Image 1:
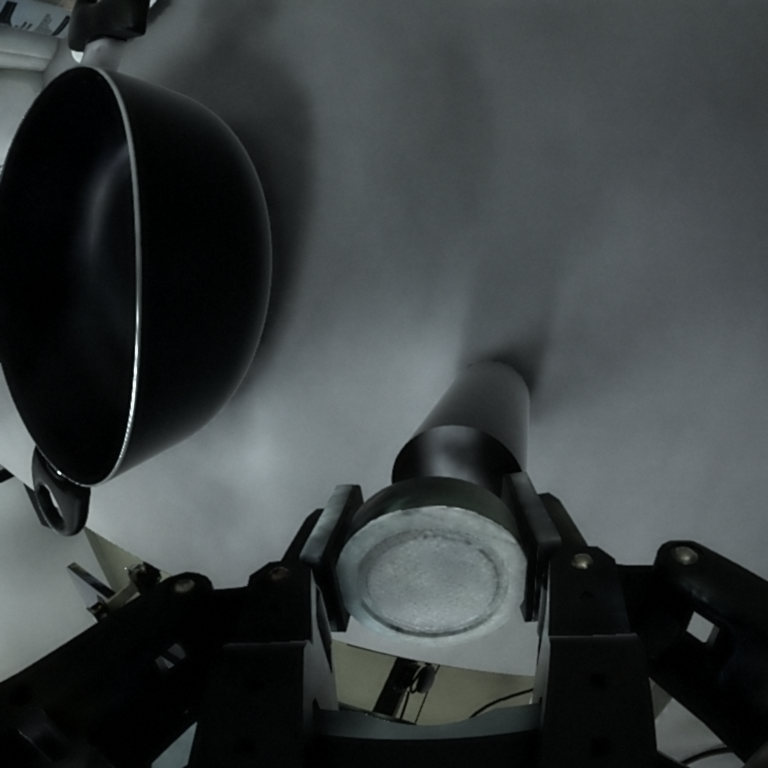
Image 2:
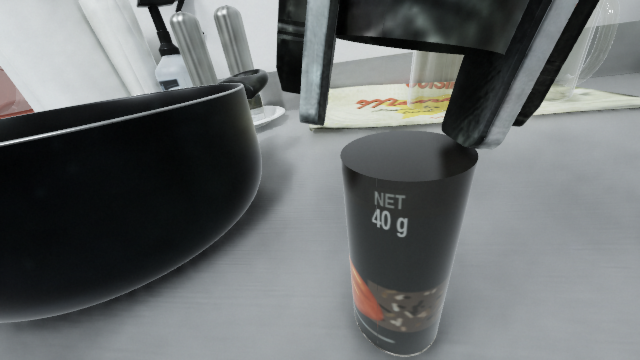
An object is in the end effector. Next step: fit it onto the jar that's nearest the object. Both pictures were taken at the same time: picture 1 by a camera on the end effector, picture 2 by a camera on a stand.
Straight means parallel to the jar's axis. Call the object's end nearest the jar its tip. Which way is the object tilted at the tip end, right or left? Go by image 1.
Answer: Left
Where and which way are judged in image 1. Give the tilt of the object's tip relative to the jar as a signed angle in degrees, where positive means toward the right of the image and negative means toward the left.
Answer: -13°
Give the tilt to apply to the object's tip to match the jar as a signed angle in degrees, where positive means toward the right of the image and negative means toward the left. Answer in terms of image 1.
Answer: +13°
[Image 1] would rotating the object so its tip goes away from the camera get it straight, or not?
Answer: no
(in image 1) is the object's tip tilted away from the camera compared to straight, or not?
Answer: yes
